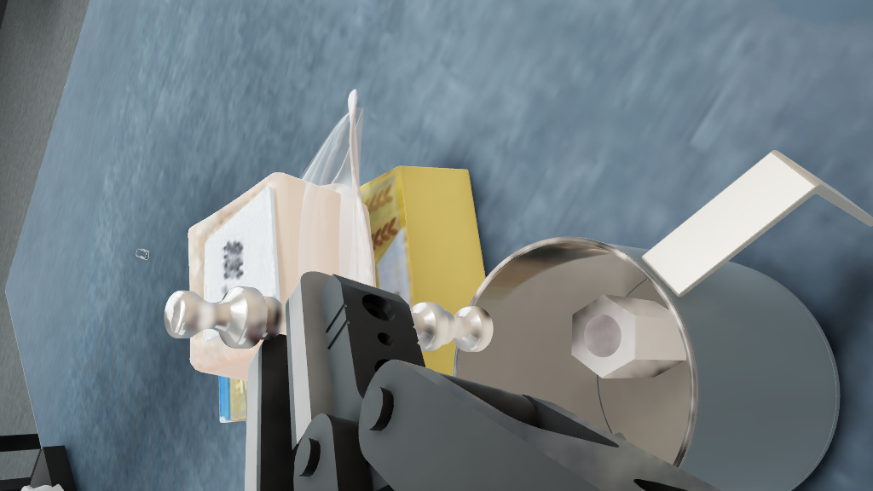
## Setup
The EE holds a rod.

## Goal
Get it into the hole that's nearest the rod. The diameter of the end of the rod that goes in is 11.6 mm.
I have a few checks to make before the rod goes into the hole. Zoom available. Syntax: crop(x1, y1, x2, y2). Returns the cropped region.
crop(300, 150, 630, 480)
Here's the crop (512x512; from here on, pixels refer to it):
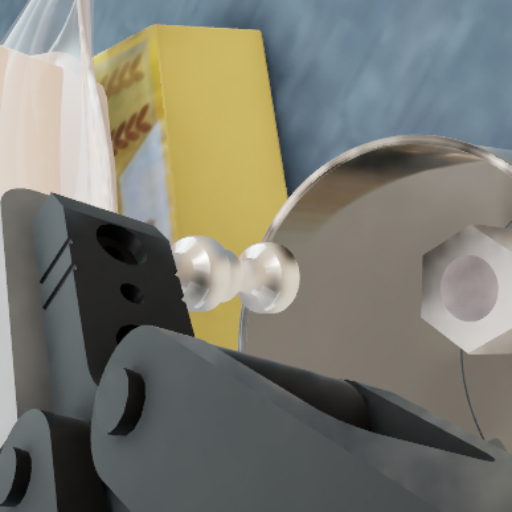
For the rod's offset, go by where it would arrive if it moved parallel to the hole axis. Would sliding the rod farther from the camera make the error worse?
Yes
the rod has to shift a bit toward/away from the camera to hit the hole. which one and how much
toward, 9.2 mm
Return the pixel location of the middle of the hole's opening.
[468, 288]
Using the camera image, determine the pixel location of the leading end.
[275, 278]
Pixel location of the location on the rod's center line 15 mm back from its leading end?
[211, 274]
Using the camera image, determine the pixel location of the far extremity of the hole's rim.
[440, 286]
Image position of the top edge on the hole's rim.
[469, 255]
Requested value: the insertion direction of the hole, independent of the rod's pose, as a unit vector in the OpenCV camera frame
[0.71, 0.13, 0.69]
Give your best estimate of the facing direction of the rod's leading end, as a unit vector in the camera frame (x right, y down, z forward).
[0.71, 0.12, 0.70]
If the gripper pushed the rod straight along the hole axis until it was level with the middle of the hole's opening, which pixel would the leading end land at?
[427, 287]
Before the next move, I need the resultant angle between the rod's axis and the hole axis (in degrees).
0
